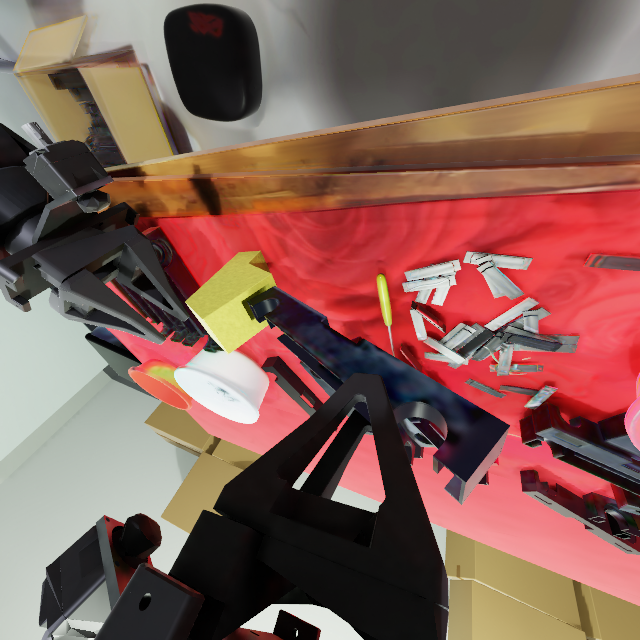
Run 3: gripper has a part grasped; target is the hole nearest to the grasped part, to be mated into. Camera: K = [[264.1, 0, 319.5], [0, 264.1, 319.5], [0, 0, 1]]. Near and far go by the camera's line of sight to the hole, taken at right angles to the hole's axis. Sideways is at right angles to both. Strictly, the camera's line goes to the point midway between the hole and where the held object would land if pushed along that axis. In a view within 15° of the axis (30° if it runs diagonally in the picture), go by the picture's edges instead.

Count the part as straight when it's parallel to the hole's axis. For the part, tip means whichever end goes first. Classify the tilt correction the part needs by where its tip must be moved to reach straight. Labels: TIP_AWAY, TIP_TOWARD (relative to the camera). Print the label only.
TIP_TOWARD
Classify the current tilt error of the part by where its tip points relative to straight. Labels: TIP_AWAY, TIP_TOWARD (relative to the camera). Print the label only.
TIP_AWAY
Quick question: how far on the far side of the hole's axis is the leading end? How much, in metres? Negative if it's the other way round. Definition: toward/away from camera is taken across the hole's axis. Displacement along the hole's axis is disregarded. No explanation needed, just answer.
0.003
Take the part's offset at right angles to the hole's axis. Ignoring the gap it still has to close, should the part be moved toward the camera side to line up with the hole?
Yes
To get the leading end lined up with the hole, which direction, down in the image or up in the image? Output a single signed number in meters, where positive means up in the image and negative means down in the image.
-0.002
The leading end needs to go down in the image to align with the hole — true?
Yes
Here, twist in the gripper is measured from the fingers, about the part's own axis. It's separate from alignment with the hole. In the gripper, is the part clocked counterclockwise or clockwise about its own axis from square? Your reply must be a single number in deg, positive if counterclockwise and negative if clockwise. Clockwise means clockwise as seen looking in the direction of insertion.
-1
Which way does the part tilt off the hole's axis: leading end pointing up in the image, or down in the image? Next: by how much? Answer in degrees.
Up, 3 deg
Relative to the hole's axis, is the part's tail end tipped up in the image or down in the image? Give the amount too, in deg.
Down, 3 deg
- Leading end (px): [265, 303]
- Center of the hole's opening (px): [260, 302]
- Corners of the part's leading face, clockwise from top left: [246, 301], [274, 285], [282, 304], [256, 320]
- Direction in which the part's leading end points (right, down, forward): [-0.58, -0.37, 0.72]
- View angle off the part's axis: 32 deg
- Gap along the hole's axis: 0.003 m
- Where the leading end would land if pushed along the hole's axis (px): [263, 302]
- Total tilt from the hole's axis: 5 deg
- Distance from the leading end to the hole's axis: 0.004 m
